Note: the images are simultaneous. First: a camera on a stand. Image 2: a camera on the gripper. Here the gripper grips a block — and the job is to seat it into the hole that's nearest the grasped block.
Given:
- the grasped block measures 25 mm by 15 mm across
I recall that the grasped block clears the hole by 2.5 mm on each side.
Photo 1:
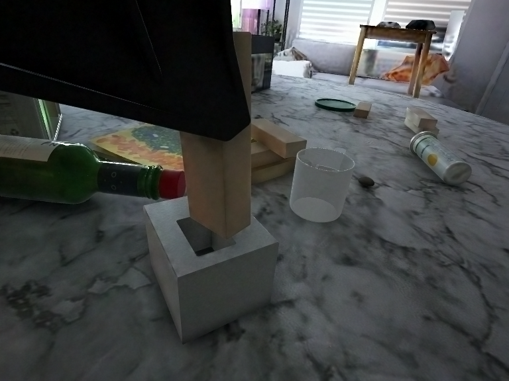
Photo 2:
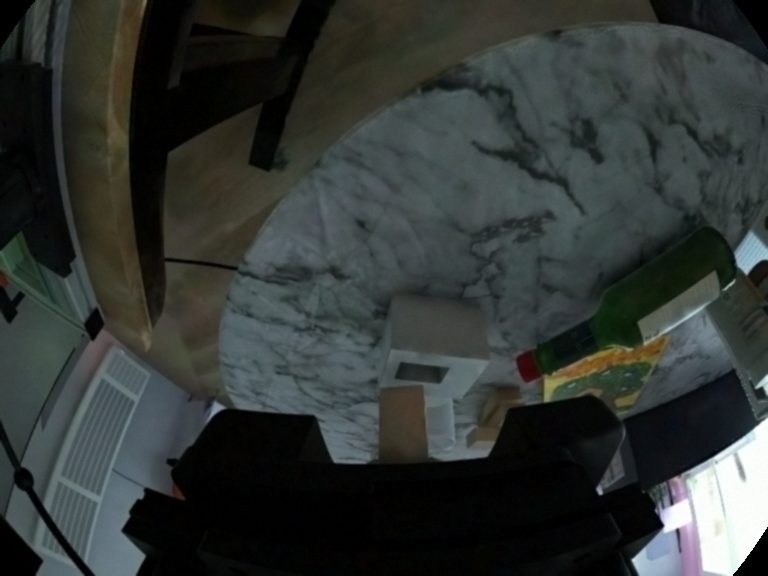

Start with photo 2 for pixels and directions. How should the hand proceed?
Swing the block's back end 3° to the left and 2° away from the viewer, pivoting on its leading end. Roll it 18° clockwise, as seen from its back end. Shift the block 11.0 mm to the right. Then slide it straight in.
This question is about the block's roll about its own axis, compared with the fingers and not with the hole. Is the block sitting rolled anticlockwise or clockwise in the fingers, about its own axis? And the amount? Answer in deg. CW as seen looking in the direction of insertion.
Anticlockwise, 6°
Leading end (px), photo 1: [219, 221]
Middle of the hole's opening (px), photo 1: [205, 231]
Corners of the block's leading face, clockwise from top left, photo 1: [189, 217], [213, 204], [251, 224], [227, 241]
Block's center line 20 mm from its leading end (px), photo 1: [217, 182]
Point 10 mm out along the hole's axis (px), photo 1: [204, 215]
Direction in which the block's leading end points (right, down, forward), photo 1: [-0.01, 0.87, 0.49]
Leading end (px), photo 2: [402, 392]
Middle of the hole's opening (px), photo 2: [421, 373]
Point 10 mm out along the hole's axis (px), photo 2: [421, 388]
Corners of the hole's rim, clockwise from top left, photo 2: [400, 361], [450, 367], [440, 383], [394, 378]
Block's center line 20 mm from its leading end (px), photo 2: [403, 422]
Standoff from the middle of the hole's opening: 12.6 mm
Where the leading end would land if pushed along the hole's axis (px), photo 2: [403, 373]
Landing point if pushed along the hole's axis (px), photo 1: [219, 242]
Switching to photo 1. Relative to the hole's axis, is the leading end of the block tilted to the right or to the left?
Right
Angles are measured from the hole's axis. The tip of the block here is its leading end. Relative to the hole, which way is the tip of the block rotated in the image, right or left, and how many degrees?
Right, 4 degrees
